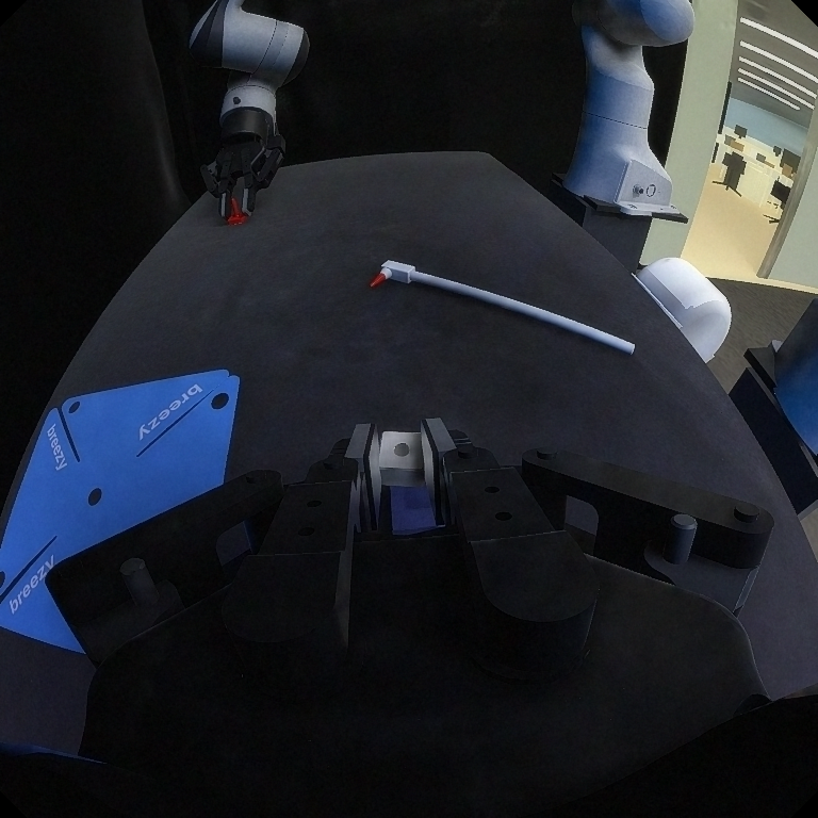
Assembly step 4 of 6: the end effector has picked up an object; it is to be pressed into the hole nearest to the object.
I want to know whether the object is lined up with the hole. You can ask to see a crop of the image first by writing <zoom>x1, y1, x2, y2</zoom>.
<zoom>340, 430, 460, 550</zoom>
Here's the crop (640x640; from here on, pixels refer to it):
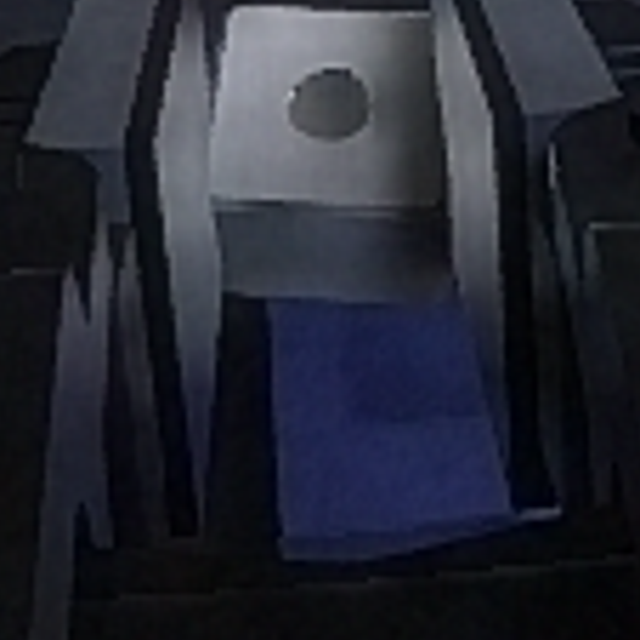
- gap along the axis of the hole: 0.0274 m
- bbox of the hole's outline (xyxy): [332, 224, 559, 426]

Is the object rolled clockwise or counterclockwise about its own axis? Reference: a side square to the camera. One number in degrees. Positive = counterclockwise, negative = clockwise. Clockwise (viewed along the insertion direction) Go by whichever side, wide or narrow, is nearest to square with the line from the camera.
-10

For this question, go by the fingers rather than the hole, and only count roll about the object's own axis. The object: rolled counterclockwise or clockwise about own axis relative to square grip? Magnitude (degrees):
clockwise, 9 degrees

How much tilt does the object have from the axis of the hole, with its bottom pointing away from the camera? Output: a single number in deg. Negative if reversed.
-1
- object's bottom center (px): (340, 202)
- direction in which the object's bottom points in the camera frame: [0.04, 0.66, 0.75]
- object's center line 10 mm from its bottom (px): (332, 121)
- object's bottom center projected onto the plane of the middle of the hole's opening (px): (353, 375)

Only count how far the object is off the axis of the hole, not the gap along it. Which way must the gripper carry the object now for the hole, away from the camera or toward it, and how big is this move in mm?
Away from the camera, 4.6 mm.

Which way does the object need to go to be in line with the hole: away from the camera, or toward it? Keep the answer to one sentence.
It needs to go away from the camera.

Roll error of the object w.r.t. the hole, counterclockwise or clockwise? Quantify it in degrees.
clockwise, 9 degrees
